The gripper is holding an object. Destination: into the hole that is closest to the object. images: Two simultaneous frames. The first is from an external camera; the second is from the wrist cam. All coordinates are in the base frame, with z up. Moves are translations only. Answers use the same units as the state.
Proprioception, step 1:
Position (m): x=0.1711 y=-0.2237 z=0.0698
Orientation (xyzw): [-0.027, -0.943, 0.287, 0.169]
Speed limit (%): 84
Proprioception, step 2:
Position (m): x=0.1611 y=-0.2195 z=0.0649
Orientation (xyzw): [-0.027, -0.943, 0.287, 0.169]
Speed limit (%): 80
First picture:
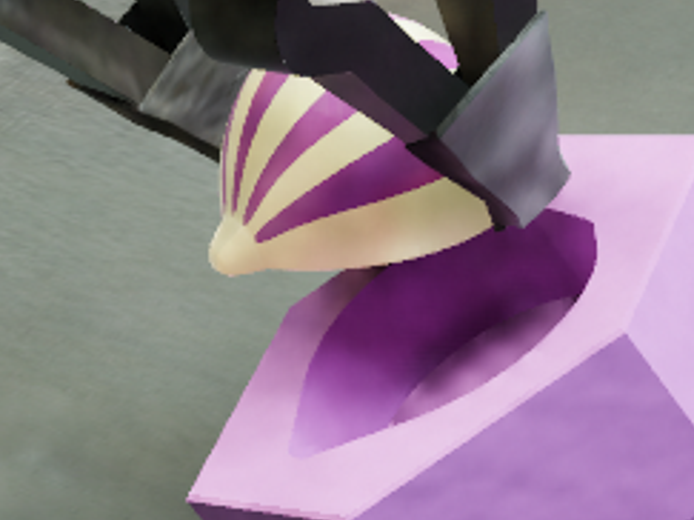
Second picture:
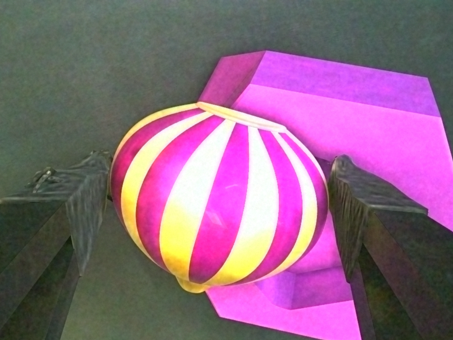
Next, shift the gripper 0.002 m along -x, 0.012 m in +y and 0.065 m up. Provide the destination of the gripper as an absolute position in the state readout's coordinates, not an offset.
x=0.1591 y=-0.2075 z=0.1299
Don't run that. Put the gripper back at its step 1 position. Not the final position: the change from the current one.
x=0.0100 y=-0.0042 z=0.0049
